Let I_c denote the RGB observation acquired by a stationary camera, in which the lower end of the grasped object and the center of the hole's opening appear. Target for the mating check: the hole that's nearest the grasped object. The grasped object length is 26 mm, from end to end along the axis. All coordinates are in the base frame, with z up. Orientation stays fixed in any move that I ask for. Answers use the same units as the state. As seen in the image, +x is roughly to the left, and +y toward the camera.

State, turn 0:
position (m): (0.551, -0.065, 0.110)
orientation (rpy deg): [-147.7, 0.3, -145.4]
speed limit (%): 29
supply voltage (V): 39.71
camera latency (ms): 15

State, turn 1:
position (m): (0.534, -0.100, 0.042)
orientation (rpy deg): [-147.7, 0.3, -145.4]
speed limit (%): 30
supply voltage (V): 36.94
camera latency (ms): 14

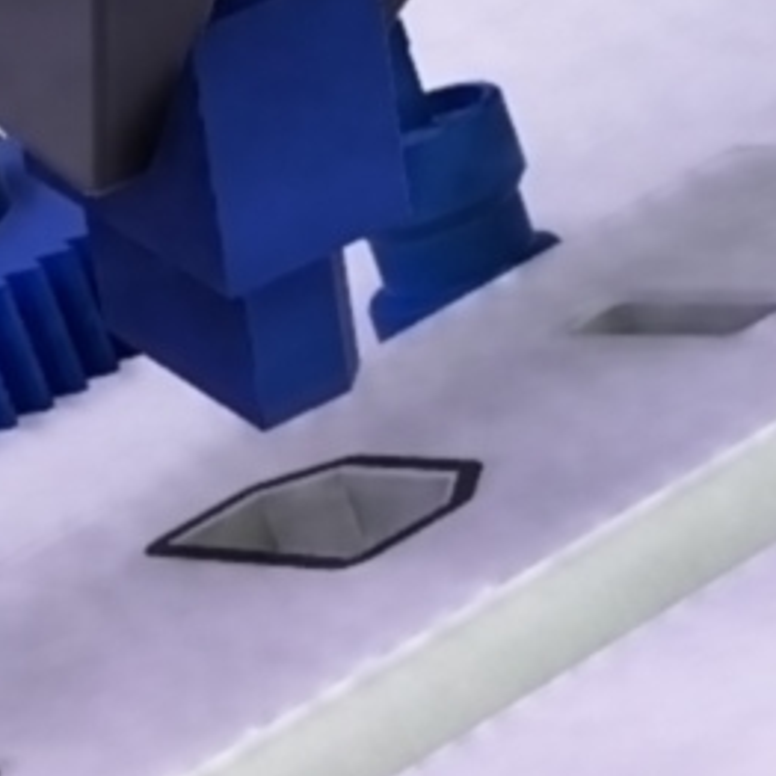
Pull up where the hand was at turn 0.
(0.551, -0.065, 0.110)
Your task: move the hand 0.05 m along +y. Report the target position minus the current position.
(0.000, 0.050, 0.000)
